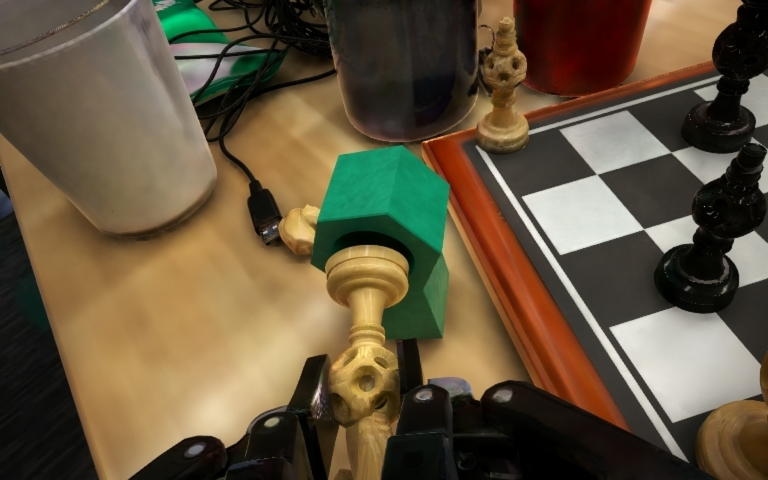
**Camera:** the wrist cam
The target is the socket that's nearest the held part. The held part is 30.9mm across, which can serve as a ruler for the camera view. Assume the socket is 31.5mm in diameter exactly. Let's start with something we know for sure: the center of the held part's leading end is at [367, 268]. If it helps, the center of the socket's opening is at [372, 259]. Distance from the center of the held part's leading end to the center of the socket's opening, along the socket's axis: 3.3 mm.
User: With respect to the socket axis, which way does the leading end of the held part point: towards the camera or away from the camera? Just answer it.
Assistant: towards
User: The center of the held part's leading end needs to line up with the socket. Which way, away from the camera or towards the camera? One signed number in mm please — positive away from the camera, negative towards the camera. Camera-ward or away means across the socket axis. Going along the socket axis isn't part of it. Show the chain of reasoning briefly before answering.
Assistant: Leading end at [367, 268], socket at [372, 259]
Gap along the axis ≈ 3.3 mm
Pushed straight in, it lands at [368, 262]
Its miss has a component of 3.5 px away from the camera
Scale that way ≈ 1.62 px/mm
Offset = 3.5 / 1.62 = 2.2 mm
Final answer: -2.2
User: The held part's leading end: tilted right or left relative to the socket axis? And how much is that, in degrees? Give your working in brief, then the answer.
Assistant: Leading end at [367, 268]
50 mm back along its center line: [369, 402]
If it were straight, that would be at [337, 396]
The difference has a component of 32.3 px right
At about 3.2 px/mm, that's 32.3 / 3.2 = 10.1 mm
Its back end leans asin(10.1 / 50) = 12° that way, so its leading end points left
Final answer: left, 12°
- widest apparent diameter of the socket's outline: 85 px
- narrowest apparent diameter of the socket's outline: 52 px
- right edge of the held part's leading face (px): [408, 271]
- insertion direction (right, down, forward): [0.16, -0.75, 0.64]
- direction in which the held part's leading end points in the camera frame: [-0.03, -0.81, 0.58]
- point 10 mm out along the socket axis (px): [368, 280]
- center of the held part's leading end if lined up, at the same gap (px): [371, 266]
